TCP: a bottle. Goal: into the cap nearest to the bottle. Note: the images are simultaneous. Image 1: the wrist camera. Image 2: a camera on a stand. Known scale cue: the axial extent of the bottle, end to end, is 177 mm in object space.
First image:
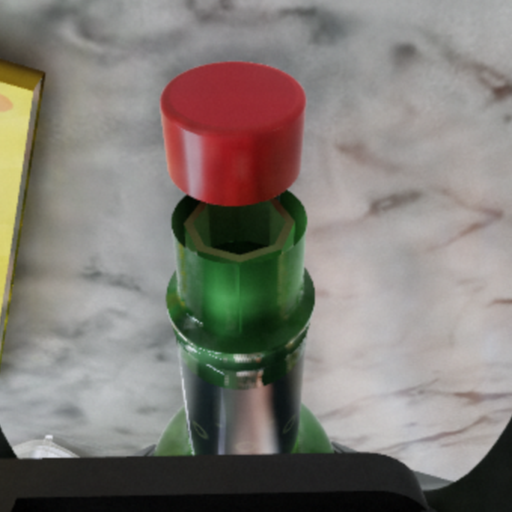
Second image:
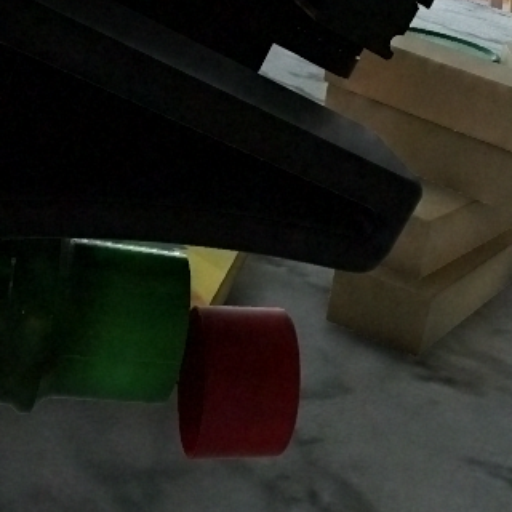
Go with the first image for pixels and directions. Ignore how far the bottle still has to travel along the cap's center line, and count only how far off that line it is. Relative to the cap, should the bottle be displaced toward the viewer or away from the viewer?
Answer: Away from the viewer
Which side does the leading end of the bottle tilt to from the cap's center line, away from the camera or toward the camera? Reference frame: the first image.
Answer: Away
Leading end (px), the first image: (239, 216)
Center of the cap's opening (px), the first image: (234, 160)
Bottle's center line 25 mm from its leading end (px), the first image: (241, 318)
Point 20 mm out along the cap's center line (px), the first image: (236, 240)
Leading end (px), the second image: (171, 327)
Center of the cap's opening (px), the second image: (191, 382)
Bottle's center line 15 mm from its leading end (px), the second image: (59, 316)
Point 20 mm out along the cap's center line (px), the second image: (45, 382)
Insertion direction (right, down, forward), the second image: [0.88, 0.05, 0.47]
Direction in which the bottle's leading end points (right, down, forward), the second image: [0.86, 0.14, 0.50]
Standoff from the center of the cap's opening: 4 mm
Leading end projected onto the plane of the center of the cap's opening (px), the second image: (199, 328)
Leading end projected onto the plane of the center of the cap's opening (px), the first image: (239, 197)
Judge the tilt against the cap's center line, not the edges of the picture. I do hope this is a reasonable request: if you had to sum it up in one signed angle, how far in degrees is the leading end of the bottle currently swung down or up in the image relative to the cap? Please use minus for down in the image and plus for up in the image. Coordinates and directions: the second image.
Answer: -5°
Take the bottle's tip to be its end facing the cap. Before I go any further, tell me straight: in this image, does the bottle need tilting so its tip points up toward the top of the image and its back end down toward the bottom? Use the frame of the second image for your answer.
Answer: Yes
